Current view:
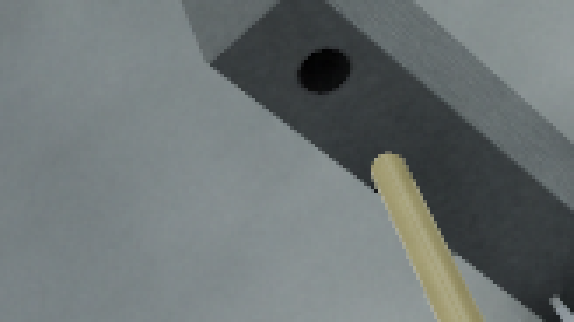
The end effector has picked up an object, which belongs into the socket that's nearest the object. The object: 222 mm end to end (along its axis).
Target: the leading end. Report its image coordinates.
(384, 161)

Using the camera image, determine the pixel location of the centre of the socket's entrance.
(324, 71)

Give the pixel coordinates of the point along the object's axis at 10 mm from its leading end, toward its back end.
(414, 222)

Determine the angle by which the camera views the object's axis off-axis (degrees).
48

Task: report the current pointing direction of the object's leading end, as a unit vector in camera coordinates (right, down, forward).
[-0.37, -0.68, 0.64]

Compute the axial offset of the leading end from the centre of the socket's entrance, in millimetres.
12.2

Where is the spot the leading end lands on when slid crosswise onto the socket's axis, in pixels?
(354, 133)

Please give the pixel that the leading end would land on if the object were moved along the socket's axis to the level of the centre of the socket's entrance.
(354, 98)

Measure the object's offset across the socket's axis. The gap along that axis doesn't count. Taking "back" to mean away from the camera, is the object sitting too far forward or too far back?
too far back

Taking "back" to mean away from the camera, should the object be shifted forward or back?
forward

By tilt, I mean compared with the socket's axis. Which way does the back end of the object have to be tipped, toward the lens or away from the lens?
Toward the lens

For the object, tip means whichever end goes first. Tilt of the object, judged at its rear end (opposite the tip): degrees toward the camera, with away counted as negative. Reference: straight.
-6°

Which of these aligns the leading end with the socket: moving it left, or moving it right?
Left

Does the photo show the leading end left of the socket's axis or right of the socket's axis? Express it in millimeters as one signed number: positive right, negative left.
1.7
